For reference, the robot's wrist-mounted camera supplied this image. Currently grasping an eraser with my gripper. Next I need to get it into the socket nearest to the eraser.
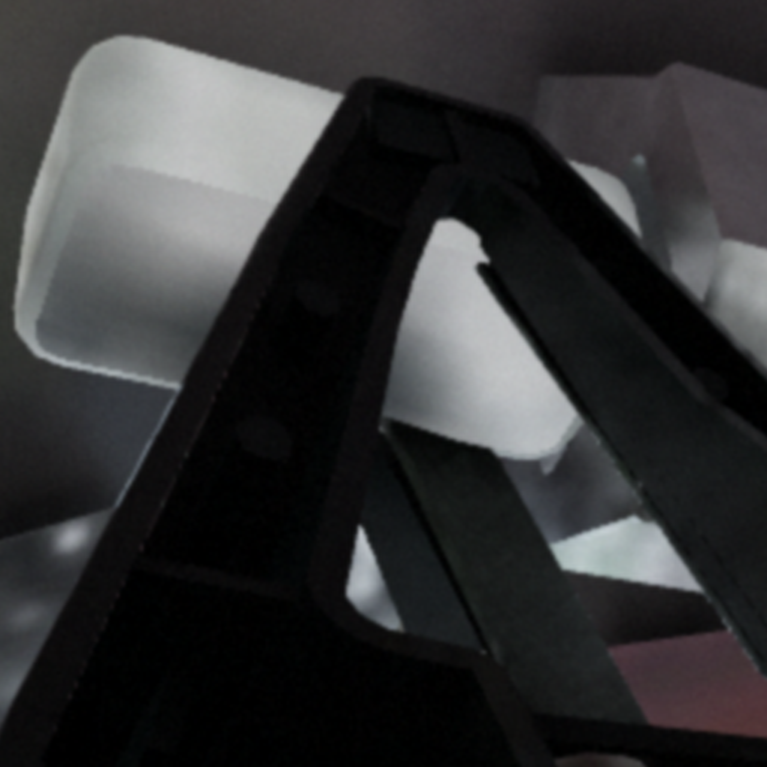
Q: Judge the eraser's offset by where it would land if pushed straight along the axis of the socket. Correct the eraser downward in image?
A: No
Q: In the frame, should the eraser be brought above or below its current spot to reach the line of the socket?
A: Above
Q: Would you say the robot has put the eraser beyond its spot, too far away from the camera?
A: No
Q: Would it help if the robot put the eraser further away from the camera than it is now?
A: Yes
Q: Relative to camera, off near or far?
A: Near
